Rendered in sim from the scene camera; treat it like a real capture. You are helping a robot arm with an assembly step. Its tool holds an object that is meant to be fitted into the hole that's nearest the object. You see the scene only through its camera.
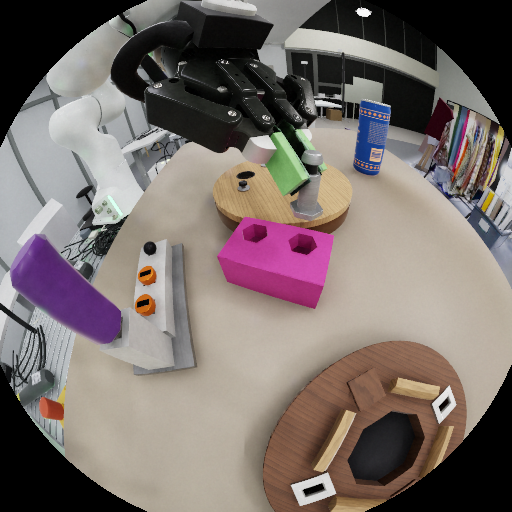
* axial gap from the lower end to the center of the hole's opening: 29.7 mm
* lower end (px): (305, 211)
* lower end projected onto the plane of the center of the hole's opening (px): (302, 243)
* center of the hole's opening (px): (302, 243)
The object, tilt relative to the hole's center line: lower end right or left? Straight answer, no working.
left
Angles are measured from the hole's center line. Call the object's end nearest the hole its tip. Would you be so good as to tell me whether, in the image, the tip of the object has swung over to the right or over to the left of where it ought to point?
It has swung 3° over to the left.
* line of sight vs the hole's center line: 44°
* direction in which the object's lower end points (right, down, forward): [0.04, 0.66, 0.75]
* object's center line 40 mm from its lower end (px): (313, 152)
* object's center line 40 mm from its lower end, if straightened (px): (309, 152)
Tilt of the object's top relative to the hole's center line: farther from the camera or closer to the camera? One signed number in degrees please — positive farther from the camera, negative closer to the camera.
2
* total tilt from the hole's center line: 4°
